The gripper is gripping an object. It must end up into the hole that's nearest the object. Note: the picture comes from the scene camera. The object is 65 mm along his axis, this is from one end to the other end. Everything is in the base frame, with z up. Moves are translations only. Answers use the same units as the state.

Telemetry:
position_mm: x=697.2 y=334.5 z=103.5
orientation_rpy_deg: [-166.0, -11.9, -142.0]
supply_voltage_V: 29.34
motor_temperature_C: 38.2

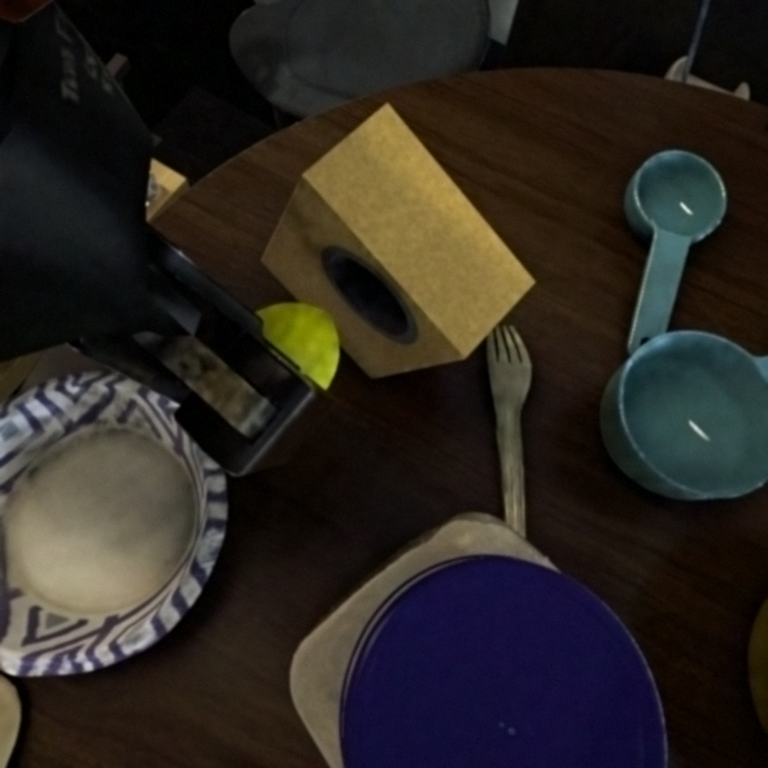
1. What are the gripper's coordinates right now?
x=697.2 y=334.5 z=103.5
